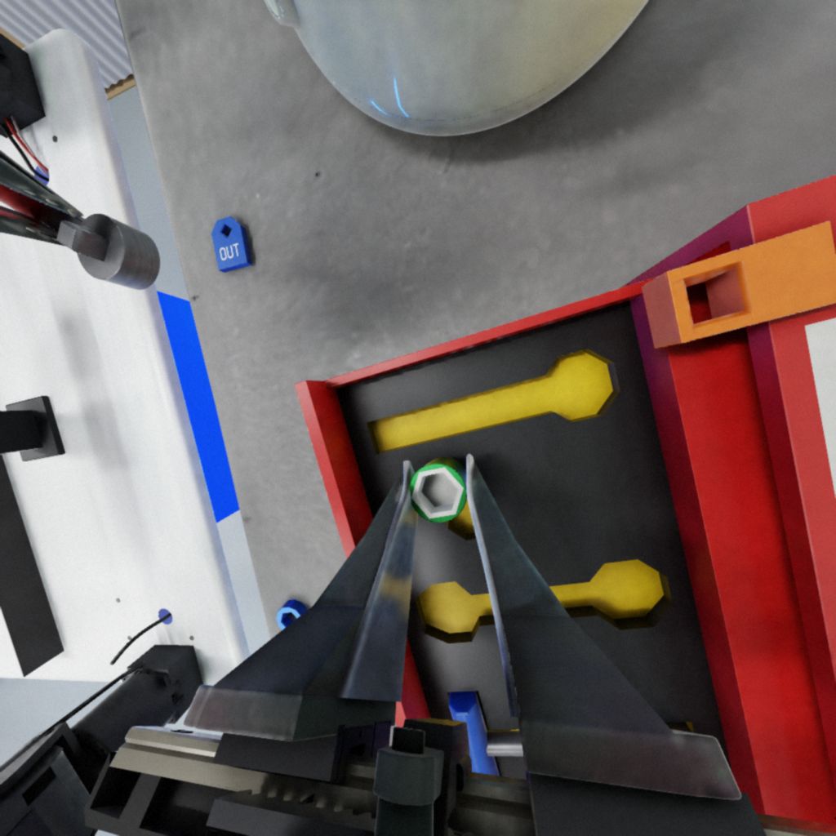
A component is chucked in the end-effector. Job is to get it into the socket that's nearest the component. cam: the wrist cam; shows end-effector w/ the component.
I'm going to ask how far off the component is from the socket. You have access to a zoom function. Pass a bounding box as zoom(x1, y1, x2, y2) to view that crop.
zoom(330, 380, 540, 590)
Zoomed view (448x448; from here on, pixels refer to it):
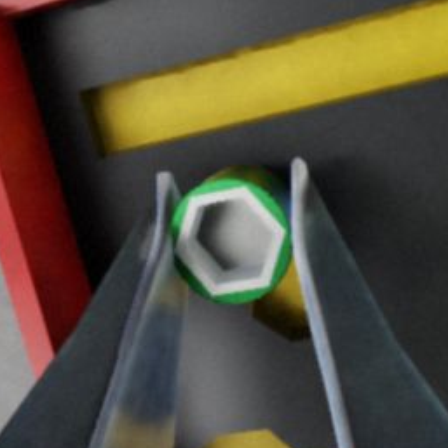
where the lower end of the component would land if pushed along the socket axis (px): x=247, y=210
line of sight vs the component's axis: 13°
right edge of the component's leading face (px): x=297, y=225
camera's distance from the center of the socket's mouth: 14.0 cm
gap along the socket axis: 3.6 mm
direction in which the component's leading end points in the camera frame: [0.22, 0.04, 0.98]
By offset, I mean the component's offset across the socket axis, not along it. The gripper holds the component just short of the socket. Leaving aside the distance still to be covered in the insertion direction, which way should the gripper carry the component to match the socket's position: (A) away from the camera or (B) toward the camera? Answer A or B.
A
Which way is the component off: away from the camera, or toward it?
toward
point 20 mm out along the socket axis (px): x=298, y=335
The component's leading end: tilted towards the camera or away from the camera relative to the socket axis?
away
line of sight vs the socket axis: 25°
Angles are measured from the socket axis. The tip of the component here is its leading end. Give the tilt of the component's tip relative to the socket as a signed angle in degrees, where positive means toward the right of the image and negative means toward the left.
+3°
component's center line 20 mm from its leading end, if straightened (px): x=235, y=253
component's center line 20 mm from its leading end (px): x=232, y=236
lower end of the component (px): x=245, y=216
